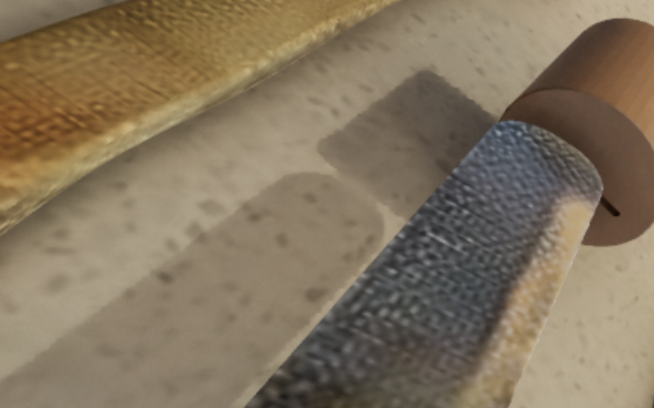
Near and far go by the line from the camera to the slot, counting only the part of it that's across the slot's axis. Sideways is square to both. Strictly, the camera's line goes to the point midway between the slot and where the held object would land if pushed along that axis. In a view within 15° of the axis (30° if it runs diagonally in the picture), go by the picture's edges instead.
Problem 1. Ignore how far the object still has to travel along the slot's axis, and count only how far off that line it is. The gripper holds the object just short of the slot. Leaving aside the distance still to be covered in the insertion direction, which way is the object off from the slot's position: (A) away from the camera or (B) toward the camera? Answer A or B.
B
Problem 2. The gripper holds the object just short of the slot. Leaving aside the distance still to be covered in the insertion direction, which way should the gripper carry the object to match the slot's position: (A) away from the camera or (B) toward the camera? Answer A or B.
A
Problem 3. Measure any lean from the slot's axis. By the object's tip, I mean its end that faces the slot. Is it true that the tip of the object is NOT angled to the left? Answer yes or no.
no
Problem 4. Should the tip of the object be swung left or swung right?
It should be swung right.
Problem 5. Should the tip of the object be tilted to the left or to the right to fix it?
The tip should be tilted to the right.
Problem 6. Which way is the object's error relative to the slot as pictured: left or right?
Left
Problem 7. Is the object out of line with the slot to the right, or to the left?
left
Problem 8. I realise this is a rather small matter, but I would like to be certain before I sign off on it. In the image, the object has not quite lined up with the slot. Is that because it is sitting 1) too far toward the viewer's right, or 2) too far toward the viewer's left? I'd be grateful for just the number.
2
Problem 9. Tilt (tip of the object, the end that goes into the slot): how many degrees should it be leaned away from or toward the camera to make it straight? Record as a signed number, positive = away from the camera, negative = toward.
-4.7°
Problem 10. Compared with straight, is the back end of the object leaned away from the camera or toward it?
Toward the camera
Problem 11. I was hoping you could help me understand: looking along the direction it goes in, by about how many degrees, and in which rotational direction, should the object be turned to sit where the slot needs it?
16.2° clockwise
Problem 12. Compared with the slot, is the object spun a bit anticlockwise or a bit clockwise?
anticlockwise
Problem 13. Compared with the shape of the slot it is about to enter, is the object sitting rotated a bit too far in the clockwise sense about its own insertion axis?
No
